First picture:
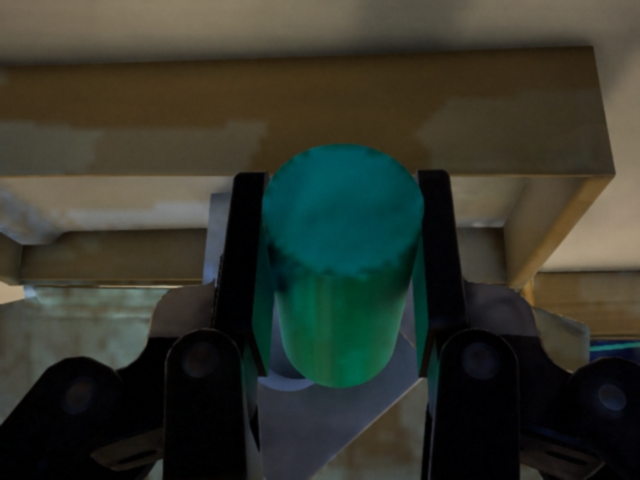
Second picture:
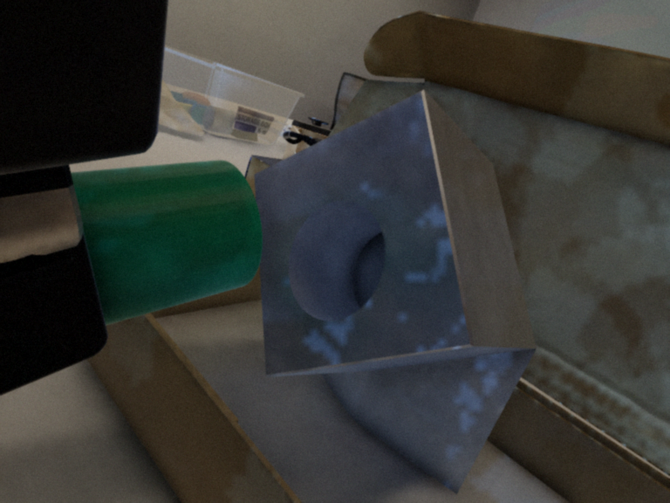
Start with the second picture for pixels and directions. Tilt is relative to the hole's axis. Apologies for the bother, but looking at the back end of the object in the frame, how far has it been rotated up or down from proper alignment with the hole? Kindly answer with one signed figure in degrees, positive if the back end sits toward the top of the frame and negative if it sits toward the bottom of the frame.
-24°
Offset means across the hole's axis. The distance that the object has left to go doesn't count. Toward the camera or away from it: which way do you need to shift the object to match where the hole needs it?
Toward
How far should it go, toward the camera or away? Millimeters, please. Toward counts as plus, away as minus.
+16.7 mm
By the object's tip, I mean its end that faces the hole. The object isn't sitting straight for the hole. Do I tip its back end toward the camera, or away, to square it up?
Toward
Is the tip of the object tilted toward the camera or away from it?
toward
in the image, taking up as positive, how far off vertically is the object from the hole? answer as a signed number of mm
+1.4 mm
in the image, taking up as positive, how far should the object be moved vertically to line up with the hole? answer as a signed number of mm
-1.4 mm
